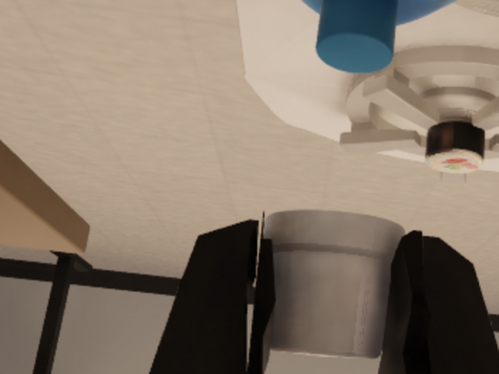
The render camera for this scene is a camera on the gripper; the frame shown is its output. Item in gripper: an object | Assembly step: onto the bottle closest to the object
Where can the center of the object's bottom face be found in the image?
x=335, y=223

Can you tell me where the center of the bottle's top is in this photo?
x=354, y=55

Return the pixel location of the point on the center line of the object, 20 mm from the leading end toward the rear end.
x=326, y=334

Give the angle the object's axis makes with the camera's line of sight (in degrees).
79 deg

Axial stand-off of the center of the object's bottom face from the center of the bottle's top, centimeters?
3.54 cm

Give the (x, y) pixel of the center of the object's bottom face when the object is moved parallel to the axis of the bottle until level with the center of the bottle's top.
x=355, y=50

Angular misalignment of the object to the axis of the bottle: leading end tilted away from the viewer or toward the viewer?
Toward

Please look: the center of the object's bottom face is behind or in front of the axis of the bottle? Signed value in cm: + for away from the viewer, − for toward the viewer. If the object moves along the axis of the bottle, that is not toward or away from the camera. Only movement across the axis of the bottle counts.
-0.19

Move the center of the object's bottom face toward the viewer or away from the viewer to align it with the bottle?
Away
